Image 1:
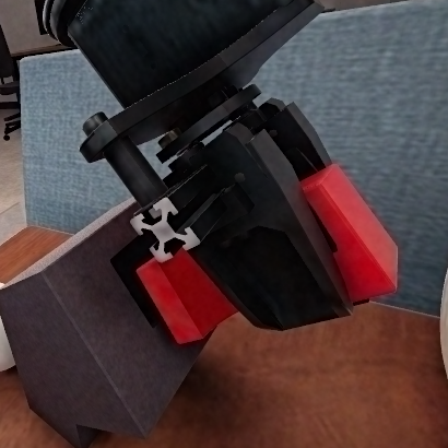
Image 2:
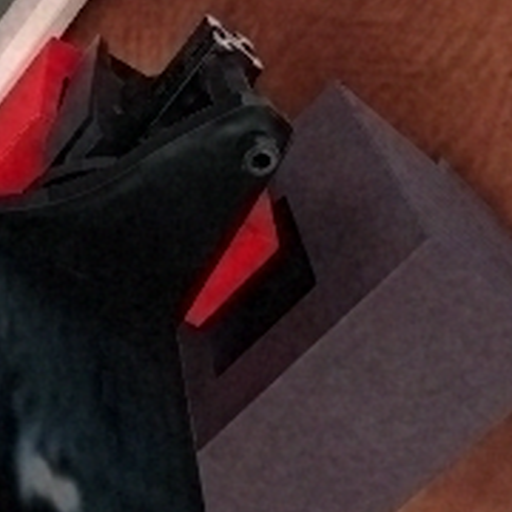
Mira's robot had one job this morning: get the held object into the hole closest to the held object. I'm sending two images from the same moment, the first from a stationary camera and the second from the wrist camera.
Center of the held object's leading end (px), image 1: (175, 289)
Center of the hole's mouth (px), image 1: (152, 272)
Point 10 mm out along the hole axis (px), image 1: (172, 266)
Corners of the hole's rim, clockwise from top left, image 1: (109, 260), (152, 223), (190, 282), (153, 329)
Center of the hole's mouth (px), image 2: (252, 279)
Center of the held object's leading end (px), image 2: (231, 237)
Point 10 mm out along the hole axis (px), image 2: (219, 254)
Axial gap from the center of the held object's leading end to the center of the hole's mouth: 5.7 mm
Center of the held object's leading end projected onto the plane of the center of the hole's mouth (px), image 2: (248, 250)
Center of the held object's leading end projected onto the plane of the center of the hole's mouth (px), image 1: (163, 292)
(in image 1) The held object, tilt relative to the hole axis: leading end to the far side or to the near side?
Near side
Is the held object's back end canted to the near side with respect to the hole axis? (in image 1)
No
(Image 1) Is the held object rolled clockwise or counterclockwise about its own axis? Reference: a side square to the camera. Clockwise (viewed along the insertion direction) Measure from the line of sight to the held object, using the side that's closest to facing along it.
Counterclockwise
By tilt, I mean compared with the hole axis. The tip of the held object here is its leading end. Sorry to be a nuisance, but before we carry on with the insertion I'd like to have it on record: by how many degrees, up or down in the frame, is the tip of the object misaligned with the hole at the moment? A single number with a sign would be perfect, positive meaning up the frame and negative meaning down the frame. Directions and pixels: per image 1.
-6°
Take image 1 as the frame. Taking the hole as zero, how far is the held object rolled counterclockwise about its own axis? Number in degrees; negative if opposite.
-8
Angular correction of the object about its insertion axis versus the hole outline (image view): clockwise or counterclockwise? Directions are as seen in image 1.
counterclockwise
